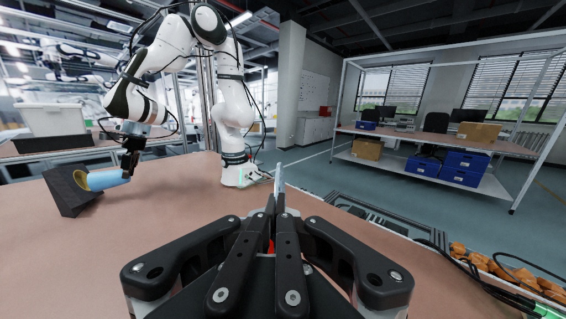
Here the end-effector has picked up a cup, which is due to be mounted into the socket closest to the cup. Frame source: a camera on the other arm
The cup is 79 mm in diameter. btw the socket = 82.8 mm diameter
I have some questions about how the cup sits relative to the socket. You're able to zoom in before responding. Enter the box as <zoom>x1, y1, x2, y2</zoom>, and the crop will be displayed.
<zoom>40, 120, 140, 220</zoom>
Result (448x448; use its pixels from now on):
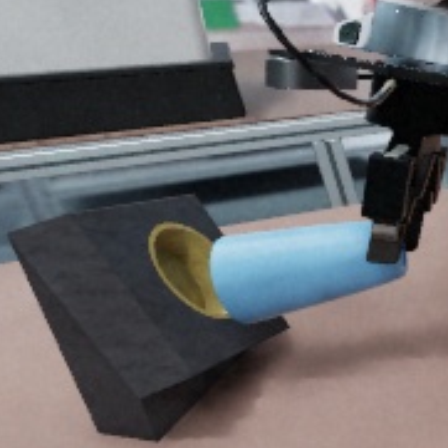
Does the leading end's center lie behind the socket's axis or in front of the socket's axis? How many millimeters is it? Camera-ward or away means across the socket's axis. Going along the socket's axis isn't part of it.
Can't tell exactly from this view: probably between 3 mm in front and 11 mm behind. I'd look again from closer, or from another side.
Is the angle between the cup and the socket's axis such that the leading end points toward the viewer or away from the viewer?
Toward
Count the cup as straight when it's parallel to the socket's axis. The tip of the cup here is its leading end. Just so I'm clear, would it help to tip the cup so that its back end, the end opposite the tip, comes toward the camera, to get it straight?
Yes
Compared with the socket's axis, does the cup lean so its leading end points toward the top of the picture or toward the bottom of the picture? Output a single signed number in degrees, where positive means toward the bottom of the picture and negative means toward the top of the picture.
-14
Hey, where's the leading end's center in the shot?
(236, 280)
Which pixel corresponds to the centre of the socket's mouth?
(199, 271)
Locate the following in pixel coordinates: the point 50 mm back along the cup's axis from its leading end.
(313, 265)
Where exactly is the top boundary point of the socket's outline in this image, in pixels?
(166, 228)
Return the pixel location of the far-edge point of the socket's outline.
(226, 261)
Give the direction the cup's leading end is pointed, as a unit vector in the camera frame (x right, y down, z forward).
[-0.85, 0.21, -0.48]
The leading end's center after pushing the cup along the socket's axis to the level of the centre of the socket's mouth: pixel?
(218, 287)
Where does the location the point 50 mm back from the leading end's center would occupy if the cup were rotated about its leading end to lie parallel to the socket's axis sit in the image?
(306, 254)
